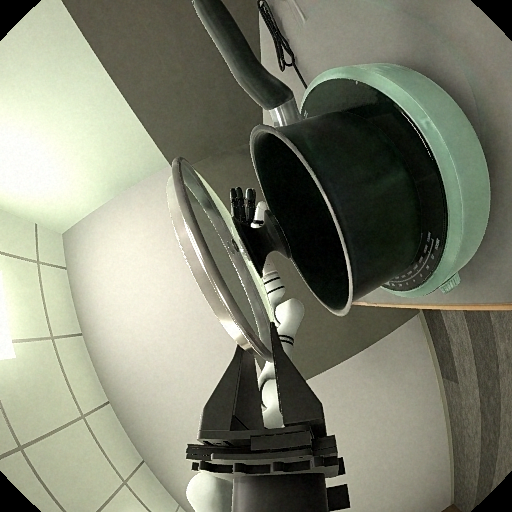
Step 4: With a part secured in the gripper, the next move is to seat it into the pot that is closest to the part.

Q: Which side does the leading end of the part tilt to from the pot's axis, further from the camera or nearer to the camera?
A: nearer
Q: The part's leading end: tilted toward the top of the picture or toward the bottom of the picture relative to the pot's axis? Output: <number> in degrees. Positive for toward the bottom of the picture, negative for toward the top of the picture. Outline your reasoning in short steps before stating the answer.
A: Leading end at (282, 232)
50 mm back along its center line: (231, 256)
If it were straight, that would be at (230, 255)
The difference has a component of 1.4 px toward the bottom of the picture
At about 1.13 px/mm, that's 1.4 / 1.13 = 1.2 mm
Its back end leans asin(1.2 / 50) = 1° that way, so its leading end points toward the top of the picture
So: -1
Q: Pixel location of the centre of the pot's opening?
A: (294, 224)
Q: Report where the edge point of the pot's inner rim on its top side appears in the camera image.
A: (255, 143)
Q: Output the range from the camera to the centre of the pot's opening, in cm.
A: 21.6 cm
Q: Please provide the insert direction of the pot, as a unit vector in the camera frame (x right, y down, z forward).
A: [0.91, -0.41, 0.03]
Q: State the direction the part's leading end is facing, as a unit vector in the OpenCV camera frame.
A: [0.90, -0.43, -0.02]
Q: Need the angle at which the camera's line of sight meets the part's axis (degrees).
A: 83
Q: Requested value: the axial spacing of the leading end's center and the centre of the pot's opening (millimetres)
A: 15.3
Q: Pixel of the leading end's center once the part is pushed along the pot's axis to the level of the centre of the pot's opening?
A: (297, 225)
